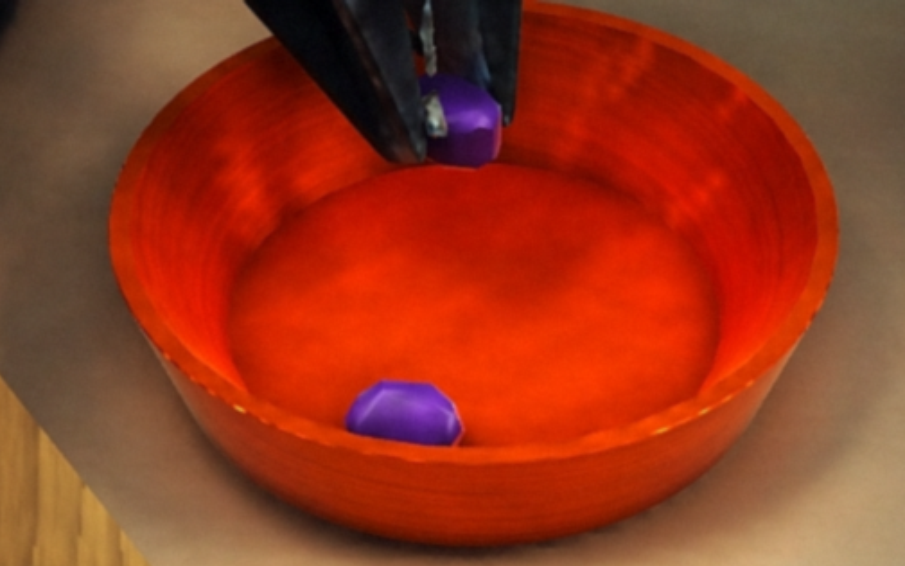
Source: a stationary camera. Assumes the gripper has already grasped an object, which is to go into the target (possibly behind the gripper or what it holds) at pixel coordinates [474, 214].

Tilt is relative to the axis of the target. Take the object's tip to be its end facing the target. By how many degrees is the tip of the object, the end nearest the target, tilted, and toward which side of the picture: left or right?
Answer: 2° to the left

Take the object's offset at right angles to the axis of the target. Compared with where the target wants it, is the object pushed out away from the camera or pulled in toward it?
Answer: Pushed out

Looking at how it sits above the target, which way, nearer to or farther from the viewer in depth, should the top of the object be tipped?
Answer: Toward the viewer

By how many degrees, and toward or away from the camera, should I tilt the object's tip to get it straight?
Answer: 4 degrees, away from the camera.

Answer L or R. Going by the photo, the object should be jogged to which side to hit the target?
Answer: R

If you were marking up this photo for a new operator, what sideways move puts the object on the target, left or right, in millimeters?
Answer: Right, 3.3 mm
